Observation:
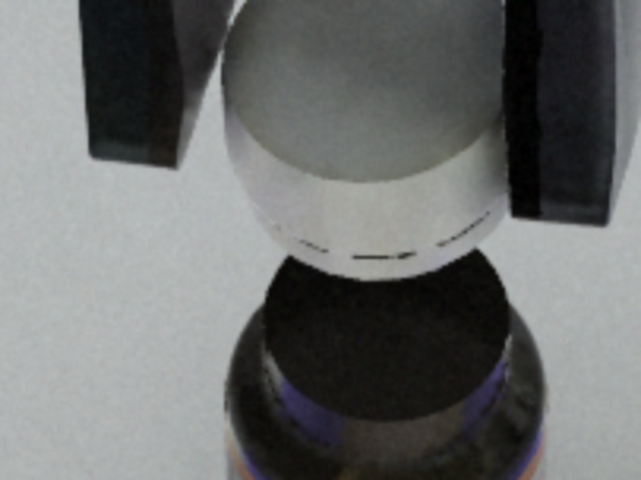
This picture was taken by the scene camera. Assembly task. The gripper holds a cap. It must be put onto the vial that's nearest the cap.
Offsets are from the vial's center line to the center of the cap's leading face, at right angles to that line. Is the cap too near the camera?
No

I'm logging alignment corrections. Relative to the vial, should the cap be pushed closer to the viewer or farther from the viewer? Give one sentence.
It should be pushed closer to the viewer.

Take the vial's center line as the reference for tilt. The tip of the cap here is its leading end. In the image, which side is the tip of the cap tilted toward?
Right

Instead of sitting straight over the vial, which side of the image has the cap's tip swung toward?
Right

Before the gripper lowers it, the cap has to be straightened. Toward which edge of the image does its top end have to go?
Right
